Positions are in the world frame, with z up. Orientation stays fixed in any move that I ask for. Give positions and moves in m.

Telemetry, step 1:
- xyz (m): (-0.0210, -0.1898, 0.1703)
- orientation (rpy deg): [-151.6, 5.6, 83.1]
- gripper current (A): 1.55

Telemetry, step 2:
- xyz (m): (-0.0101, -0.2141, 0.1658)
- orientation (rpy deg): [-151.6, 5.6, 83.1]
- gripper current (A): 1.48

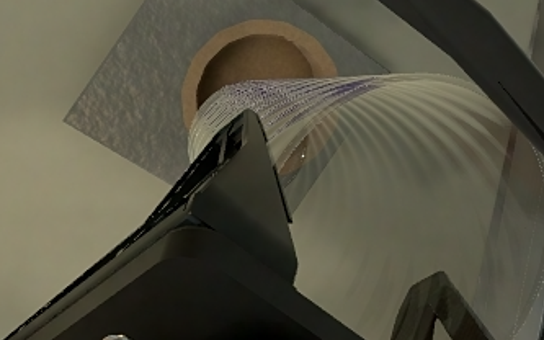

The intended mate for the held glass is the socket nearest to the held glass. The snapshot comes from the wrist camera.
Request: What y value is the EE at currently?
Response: -0.2141
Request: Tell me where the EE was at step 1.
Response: (-0.0210, -0.1898, 0.1703)
